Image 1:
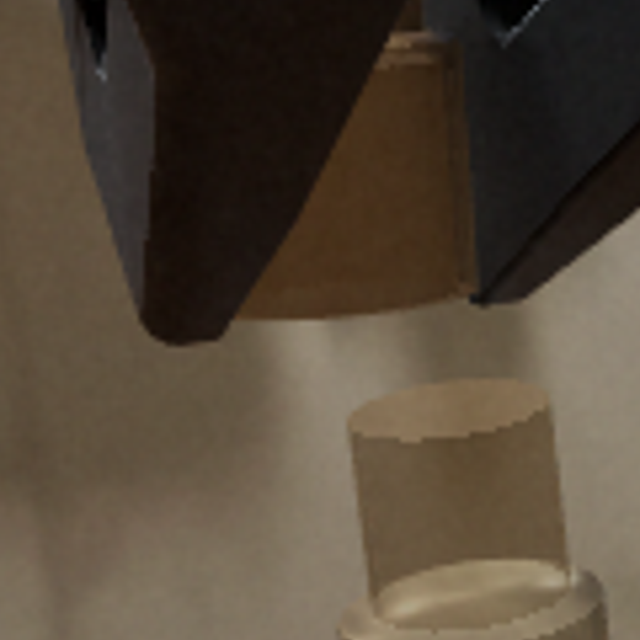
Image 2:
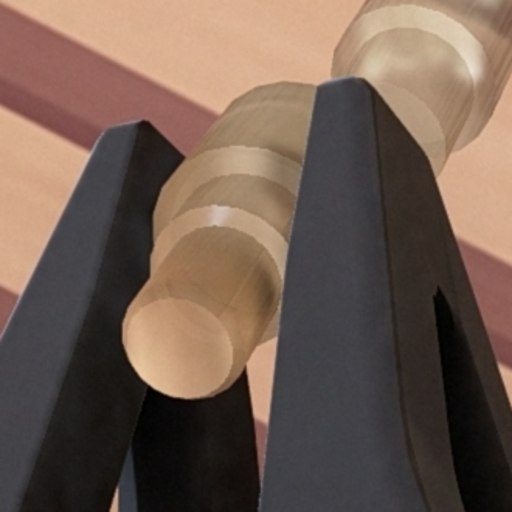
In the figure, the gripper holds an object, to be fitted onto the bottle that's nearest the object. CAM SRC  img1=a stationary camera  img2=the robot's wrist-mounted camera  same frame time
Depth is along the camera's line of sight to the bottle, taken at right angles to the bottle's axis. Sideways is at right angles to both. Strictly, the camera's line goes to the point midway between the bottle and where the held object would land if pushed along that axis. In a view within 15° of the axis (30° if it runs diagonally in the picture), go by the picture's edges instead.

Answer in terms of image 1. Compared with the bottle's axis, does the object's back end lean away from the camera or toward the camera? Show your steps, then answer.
Leading end at (341, 299)
10 mm back along its center line: (326, 104)
If it were straight, that would be at (316, 108)
The difference has a component of 3.4 px away from the camera
At about 3.36 px/mm, that's 3.4 / 3.36 = 1.0 mm
Its back end leans asin(1.0 / 10) = 6° that way, so its leading end points toward the camera
=> Away
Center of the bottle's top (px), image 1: (448, 408)
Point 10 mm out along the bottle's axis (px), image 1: (425, 221)
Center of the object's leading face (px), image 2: (296, 169)
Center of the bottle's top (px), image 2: (379, 142)
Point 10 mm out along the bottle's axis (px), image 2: (343, 204)
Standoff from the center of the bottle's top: 6.4 mm
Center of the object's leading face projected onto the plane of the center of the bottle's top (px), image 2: (320, 130)
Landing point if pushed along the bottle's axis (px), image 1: (357, 418)
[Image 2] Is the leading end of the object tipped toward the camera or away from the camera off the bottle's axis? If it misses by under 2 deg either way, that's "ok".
Away
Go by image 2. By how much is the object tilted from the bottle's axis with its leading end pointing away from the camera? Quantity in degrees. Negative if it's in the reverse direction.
+6
